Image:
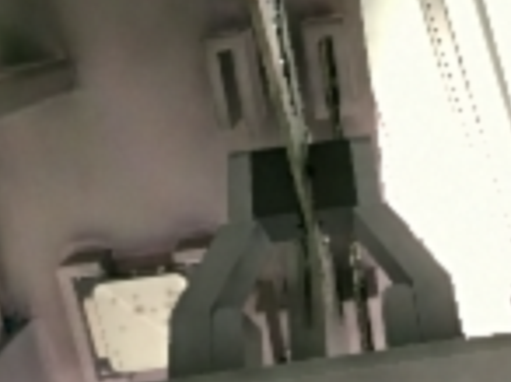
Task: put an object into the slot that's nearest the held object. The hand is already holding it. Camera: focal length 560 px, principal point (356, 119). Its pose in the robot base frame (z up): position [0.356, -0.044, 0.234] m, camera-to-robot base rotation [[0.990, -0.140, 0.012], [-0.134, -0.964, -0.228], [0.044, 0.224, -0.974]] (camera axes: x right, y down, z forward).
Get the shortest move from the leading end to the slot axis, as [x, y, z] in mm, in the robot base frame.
[-8.7, -0.8, 1.2]
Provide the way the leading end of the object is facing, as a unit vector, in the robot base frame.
[-0.03, -0.74, -0.67]
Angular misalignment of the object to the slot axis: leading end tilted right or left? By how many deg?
0°
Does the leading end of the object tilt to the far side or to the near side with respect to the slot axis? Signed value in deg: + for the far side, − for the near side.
7
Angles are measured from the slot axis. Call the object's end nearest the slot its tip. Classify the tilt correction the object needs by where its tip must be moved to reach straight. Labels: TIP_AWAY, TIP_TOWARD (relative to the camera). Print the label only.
TIP_TOWARD
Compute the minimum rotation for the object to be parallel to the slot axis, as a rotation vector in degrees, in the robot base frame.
[-7, -1, 2]
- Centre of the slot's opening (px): (304, 281)
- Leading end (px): (327, 266)
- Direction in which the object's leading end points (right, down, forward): [0.04, 0.57, 0.82]
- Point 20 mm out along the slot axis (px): (294, 252)
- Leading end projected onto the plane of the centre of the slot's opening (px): (329, 274)
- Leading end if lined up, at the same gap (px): (301, 274)
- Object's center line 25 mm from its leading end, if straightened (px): (317, 227)
